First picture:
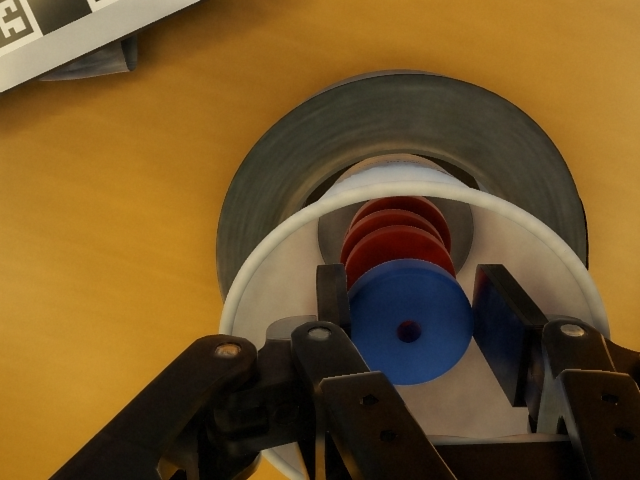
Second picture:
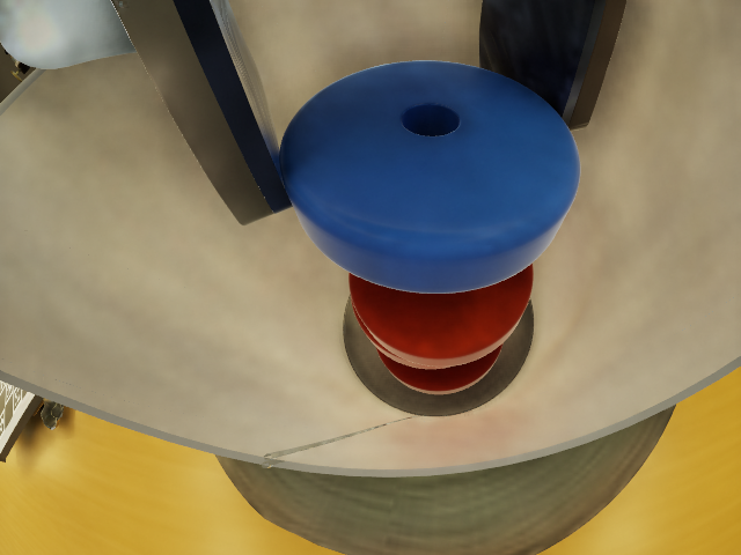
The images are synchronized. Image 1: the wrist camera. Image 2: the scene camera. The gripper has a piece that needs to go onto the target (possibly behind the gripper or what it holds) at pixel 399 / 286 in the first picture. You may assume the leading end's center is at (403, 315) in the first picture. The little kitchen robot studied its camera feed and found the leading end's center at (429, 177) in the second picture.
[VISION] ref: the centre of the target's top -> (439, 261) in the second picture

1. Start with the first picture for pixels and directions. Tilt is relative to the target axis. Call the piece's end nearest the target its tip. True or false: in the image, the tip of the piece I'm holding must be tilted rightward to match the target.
True
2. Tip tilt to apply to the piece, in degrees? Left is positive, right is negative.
-5.9°
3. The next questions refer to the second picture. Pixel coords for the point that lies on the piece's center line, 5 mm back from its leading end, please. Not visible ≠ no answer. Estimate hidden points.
(430, 149)
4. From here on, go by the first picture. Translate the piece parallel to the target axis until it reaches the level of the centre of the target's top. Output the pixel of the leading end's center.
(400, 285)
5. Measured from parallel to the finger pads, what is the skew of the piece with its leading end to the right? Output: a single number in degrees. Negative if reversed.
0.2
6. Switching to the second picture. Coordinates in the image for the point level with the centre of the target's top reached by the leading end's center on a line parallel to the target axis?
(438, 259)
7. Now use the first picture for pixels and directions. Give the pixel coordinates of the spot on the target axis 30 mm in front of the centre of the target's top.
(404, 328)
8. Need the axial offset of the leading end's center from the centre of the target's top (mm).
22 mm
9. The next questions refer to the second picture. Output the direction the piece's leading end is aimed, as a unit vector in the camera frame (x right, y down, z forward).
[0.11, 0.48, 0.87]
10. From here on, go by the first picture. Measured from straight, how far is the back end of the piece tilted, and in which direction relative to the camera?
2.6°, away from the camera
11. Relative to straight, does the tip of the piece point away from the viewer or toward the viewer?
toward
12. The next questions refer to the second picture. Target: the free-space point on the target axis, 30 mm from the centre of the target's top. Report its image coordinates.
(424, 134)
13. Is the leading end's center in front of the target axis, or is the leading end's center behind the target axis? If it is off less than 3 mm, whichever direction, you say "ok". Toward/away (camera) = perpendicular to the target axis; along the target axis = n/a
ok
